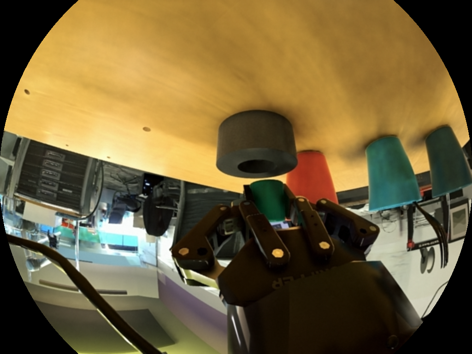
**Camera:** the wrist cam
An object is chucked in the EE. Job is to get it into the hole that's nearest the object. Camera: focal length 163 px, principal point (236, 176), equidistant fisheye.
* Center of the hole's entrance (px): (257, 167)
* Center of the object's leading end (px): (266, 183)
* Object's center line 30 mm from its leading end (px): (267, 213)
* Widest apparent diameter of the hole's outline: 39 px
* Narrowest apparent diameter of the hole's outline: 14 px
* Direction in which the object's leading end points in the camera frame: [-0.01, -0.95, 0.31]
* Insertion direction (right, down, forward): [0.01, -0.96, 0.29]
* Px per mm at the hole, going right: 1.1
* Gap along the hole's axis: 13.0 mm
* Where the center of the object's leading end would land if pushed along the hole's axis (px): (265, 171)
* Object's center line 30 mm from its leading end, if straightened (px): (267, 213)
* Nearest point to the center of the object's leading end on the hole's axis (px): (257, 180)
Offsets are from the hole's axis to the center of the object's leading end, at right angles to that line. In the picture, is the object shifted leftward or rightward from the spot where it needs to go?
It's shifted rightward.
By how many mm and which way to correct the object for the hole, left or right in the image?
8.5 mm left
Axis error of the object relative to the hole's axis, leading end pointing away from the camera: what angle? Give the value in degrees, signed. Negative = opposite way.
1.0
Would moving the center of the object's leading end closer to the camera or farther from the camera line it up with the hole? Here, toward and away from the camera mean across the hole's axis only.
Closer
